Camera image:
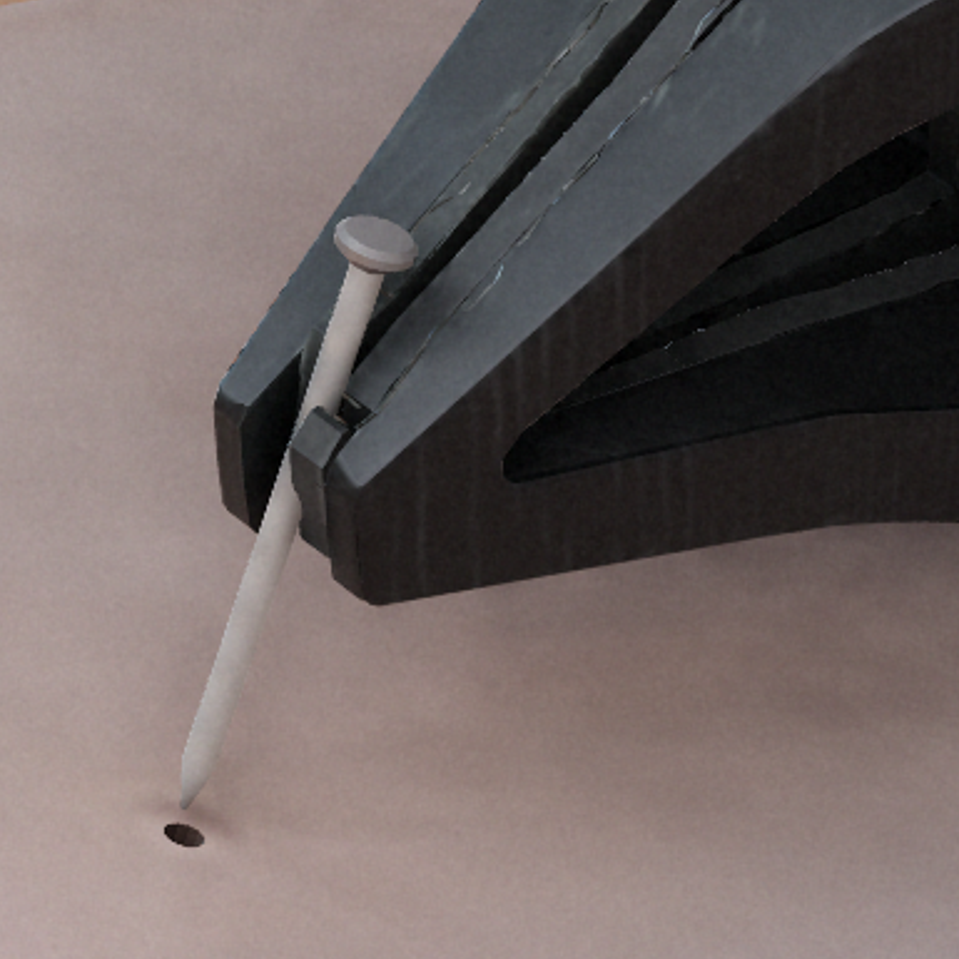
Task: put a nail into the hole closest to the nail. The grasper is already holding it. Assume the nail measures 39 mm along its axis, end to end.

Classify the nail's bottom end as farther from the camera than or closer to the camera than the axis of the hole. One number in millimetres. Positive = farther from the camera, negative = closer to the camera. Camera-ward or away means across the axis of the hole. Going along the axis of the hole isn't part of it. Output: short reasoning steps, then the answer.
Lower end at (183, 807), hole at (183, 835)
Gap along the axis ≈ 0.5 mm
Pushed straight in, it lands at (181, 814)
Its miss has a component of 19.1 px farther from the camera
Scale that way ≈ 8.68 px/mm
Offset = 19.1 / 8.68 = 2.2 mm
=> 2.2
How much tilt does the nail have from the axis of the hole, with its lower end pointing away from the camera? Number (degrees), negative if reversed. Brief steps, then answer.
Lower end at (183, 807)
30 mm back along its center line: (335, 363)
If it were straight, that would be at (332, 358)
The difference has a component of 2.9 px closer to the camera
At about 8.05 px/mm, that's 2.9 / 8.05 = 0.4 mm
Its rear end leans asin(0.4 / 30) = 1° that way, so its lower end points farther from the camera
=> 1
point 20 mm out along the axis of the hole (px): (282, 538)
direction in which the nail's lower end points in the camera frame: [-0.29, 0.85, 0.45]
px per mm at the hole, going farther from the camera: 8.7
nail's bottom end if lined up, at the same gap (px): (186, 828)
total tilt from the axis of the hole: 1 deg
